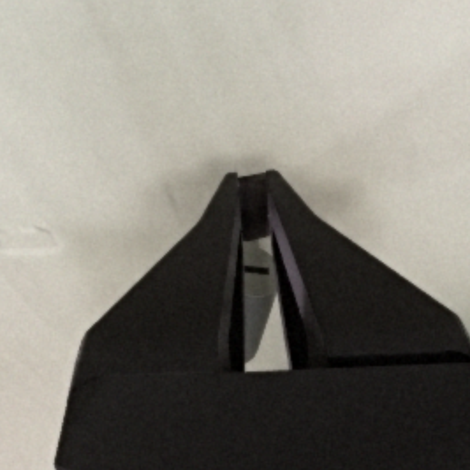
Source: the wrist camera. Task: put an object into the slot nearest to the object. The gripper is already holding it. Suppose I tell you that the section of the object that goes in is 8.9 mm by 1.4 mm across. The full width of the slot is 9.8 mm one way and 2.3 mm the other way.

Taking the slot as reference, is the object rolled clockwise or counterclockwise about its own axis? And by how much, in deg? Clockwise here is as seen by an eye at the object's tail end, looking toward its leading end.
9 degrees counterclockwise

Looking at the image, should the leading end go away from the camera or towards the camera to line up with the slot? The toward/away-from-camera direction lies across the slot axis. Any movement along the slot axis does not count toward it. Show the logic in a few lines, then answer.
Leading end at (256, 238), slot at (252, 269)
Gap along the axis ≈ 16.0 mm
Pushed straight in, it lands at (245, 275)
Its miss has a component of 8.1 px towards the camera
Scale that way ≈ 2.82 px/mm
Offset = 8.1 / 2.82 = 2.9 mm
Answer: Away

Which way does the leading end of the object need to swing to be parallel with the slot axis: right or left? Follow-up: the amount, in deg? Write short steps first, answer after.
Leading end at (256, 238)
20 mm back along its center line: (250, 177)
If it were straight, that would be at (271, 185)
The difference has a component of 22.2 px left
At about 3.88 px/mm, that's 22.2 / 3.88 = 5.7 mm
Its tail end leans asin(5.7 / 20) = 17° that way, so its leading end points right
Answer: 17 degrees left

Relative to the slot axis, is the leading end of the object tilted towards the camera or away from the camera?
Towards

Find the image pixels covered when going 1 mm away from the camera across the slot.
2.8
